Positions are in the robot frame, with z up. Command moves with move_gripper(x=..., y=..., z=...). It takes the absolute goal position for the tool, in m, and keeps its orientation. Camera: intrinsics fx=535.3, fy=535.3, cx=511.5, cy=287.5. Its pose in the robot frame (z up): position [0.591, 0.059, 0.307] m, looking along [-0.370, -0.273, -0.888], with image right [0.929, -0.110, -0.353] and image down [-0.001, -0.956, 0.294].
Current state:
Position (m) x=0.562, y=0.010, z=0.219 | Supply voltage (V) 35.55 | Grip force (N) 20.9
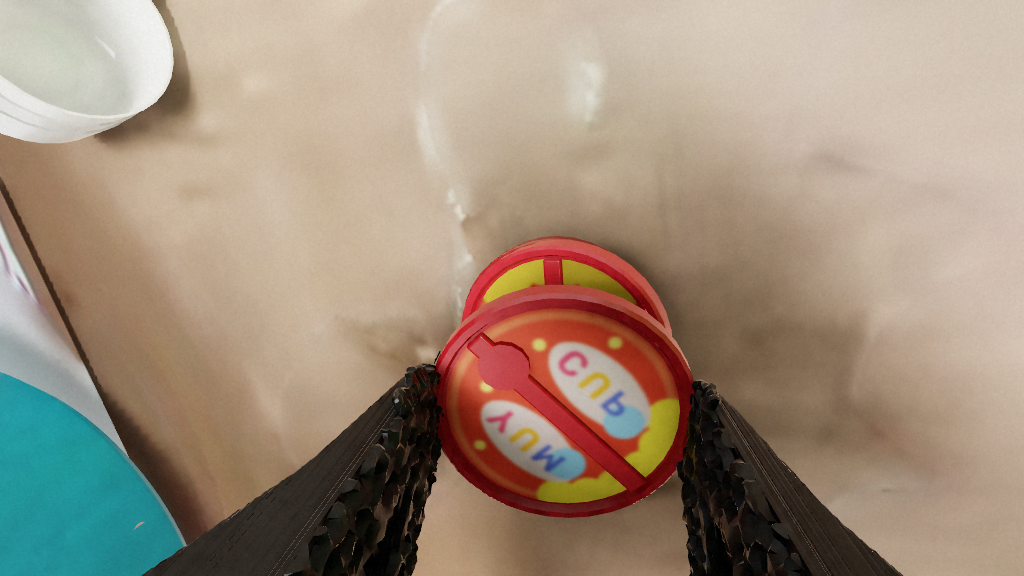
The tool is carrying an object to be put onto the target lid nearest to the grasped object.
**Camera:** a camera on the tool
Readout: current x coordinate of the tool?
0.562
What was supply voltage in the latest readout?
35.55 V
